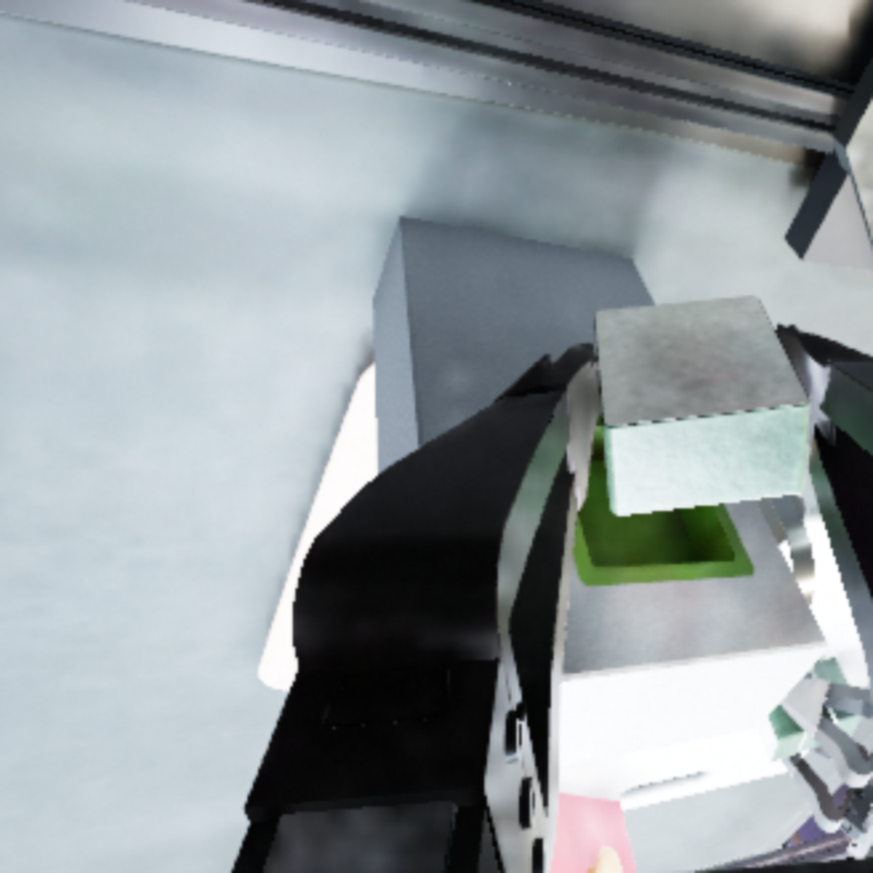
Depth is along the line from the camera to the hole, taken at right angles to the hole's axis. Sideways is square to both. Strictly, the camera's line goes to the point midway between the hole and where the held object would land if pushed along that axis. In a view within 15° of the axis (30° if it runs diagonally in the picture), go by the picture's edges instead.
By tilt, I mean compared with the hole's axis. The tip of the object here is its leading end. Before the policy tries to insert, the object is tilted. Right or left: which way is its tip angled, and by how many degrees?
Right, 25.3 degrees
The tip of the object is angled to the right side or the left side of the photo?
It is angled to the right side.
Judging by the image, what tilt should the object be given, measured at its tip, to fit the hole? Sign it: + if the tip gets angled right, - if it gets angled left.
-25.3°
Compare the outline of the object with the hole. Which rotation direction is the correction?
Counterclockwise
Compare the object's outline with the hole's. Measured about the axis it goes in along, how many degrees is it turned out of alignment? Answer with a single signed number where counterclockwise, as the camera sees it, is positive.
-14.3 degrees
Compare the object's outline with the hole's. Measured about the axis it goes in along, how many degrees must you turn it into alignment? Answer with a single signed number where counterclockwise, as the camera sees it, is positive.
+14.3 degrees
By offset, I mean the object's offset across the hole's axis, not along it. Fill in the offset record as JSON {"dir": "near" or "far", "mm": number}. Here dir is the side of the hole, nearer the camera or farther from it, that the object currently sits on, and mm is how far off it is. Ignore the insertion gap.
{"dir": "near", "mm": 11.1}
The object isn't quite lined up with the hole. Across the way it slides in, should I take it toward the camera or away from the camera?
away
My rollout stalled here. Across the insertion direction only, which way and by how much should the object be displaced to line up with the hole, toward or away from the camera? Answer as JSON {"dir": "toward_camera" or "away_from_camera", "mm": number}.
{"dir": "away_from_camera", "mm": 11.1}
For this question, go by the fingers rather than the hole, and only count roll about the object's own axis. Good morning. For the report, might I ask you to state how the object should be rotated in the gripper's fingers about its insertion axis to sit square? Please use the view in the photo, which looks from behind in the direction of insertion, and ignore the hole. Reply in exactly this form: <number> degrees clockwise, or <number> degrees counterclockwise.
3.1 degrees clockwise
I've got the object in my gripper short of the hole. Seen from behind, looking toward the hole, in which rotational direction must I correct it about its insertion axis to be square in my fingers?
Clockwise
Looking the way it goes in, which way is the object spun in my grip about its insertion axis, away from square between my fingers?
Counterclockwise
